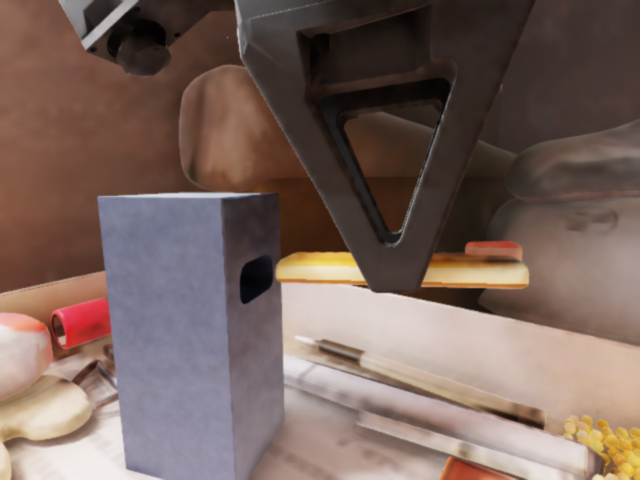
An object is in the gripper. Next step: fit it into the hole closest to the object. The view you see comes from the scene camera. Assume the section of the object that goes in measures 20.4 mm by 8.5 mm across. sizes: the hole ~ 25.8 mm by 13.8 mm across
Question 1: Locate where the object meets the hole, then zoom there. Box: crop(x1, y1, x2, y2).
crop(180, 110, 480, 410)
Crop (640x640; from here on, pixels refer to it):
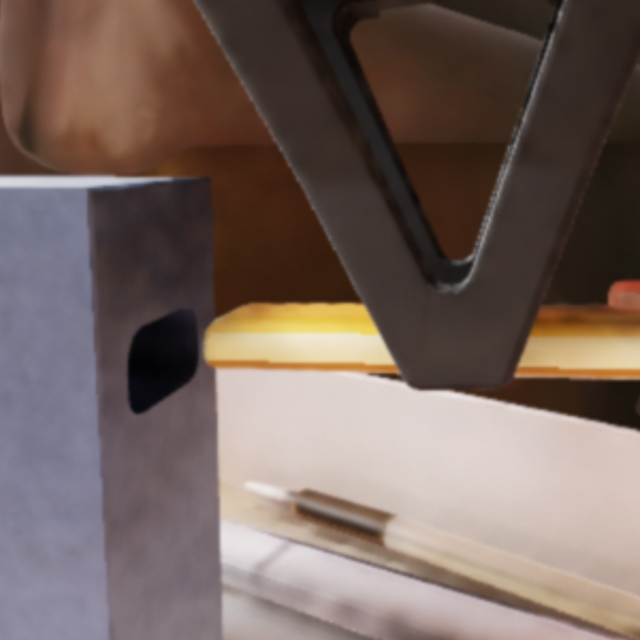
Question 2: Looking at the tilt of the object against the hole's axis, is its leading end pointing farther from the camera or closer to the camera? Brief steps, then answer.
If it were straight, the object would be seen about 68° from end-on
It's seen about 71° from end-on
Its back end leans 71 - 68 = 3° farther from the camera, so its leading end points closer to the camera
Answer: closer
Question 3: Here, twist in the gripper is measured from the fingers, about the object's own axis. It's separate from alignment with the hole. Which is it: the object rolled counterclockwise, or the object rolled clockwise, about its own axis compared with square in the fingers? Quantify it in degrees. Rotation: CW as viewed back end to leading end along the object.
2 deg clockwise
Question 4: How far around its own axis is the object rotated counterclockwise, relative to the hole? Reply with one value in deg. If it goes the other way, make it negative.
-2
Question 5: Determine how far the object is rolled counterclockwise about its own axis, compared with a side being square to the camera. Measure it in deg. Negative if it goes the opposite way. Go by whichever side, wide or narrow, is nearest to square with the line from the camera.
11
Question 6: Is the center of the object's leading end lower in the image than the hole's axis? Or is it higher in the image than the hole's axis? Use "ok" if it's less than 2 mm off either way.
higher
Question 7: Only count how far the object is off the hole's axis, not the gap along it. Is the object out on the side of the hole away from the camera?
Yes
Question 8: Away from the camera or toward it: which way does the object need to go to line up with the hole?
toward
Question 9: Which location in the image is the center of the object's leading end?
(219, 335)
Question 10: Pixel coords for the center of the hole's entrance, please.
(166, 356)
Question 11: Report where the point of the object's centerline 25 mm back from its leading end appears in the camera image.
(368, 336)
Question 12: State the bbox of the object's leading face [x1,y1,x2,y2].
[199, 308, 237, 366]
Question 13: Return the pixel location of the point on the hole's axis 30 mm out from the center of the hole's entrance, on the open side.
(341, 370)
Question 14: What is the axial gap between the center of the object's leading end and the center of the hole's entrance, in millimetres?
8.2
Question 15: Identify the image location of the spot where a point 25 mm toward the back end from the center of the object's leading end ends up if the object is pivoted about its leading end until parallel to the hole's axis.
(366, 344)
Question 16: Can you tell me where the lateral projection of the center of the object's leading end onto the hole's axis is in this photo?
(211, 360)
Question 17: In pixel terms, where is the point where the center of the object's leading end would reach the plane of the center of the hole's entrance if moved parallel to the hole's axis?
(174, 332)
